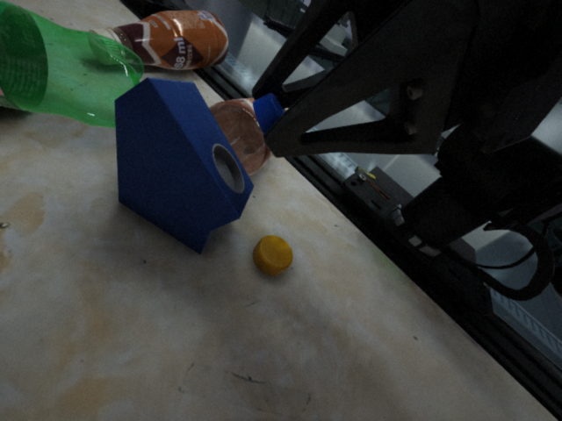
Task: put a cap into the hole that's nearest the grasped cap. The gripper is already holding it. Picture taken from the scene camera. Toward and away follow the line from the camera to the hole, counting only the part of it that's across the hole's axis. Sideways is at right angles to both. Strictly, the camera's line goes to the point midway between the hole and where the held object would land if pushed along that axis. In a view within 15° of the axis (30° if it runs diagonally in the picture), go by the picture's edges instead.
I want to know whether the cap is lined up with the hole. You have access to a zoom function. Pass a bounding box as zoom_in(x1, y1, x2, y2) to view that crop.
zoom_in(140, 50, 300, 210)
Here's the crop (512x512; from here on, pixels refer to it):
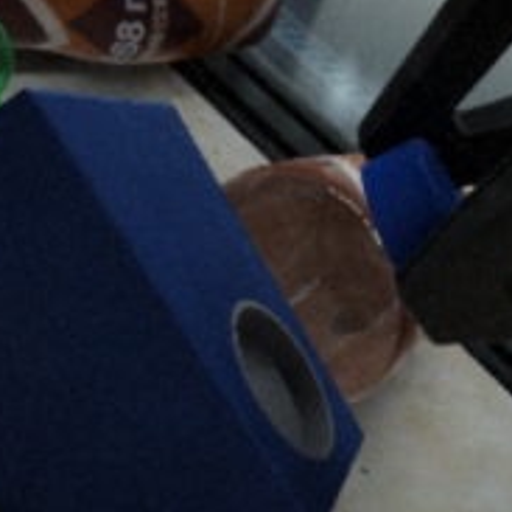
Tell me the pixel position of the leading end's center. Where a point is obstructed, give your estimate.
(404, 248)
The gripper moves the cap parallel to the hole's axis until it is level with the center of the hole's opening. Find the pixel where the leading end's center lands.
(255, 327)
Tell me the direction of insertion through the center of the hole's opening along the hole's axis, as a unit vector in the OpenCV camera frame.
[-0.89, 0.37, 0.25]
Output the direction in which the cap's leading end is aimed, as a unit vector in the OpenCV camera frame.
[-0.90, 0.35, 0.27]
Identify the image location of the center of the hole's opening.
(286, 380)
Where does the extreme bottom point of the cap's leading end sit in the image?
(440, 327)
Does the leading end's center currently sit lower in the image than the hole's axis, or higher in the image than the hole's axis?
Higher
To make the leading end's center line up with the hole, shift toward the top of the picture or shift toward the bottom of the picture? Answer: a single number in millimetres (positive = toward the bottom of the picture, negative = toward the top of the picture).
11.1
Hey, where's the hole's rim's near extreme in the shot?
(259, 398)
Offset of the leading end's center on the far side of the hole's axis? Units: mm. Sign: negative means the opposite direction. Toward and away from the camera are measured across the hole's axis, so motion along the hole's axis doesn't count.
-1.0
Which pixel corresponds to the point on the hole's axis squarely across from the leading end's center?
(432, 307)
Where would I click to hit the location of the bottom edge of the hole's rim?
(325, 449)
